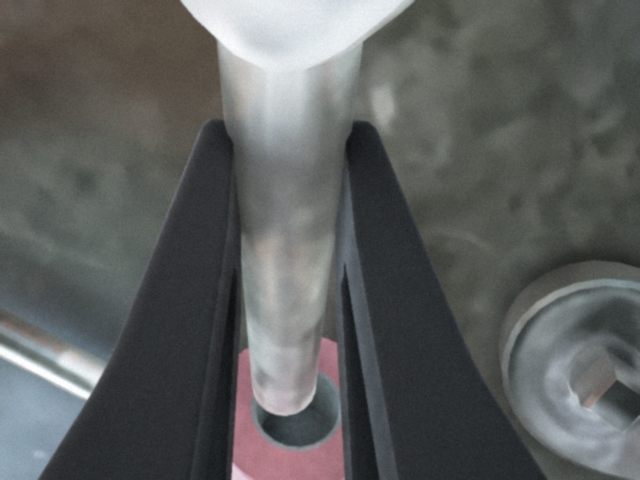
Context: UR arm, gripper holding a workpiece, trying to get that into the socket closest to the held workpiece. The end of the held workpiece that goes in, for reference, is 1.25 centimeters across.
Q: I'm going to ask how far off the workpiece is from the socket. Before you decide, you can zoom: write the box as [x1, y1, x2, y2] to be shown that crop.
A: [90, 140, 430, 480]
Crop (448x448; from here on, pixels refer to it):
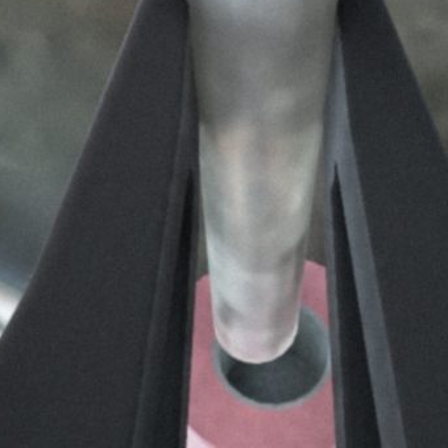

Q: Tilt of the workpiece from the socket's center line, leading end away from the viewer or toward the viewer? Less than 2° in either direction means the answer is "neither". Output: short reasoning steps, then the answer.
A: If it were straight, the workpiece would be seen about 27° from end-on
It's seen about 20° from end-on
Its rear end leans 27 - 20 = 7° toward the viewer, so its leading end points away from the viewer
Answer: away

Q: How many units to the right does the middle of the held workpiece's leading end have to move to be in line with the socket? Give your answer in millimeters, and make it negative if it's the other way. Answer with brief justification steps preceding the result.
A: Leading end at (255, 325), socket at (273, 351)
Gap along the axis ≈ 14.4 mm
Pushed straight in, it lands at (254, 366)
Its miss has a component of 18.0 px to the left
Scale that way ≈ 6.11 px/mm
Offset = 18.0 / 6.11 = 2.9 mm
Answer: +2.9

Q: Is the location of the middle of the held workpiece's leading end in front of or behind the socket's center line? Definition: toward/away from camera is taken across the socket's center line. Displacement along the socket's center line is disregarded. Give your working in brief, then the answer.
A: Leading end at (255, 325), socket at (273, 351)
Gap along the axis ≈ 14.4 mm
Pushed straight in, it lands at (254, 366)
Its miss has a component of 15.7 px toward the viewer
Scale that way ≈ 5.69 px/mm
Offset = 15.7 / 5.69 = 2.8 mm
Answer: in front
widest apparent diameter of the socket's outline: 109 px
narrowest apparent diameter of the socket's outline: 101 px
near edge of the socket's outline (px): (271, 404)
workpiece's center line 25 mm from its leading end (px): (257, 258)
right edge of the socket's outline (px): (328, 353)
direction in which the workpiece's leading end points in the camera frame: [-0.05, 0.52, 0.86]
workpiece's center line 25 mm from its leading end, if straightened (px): (257, 238)
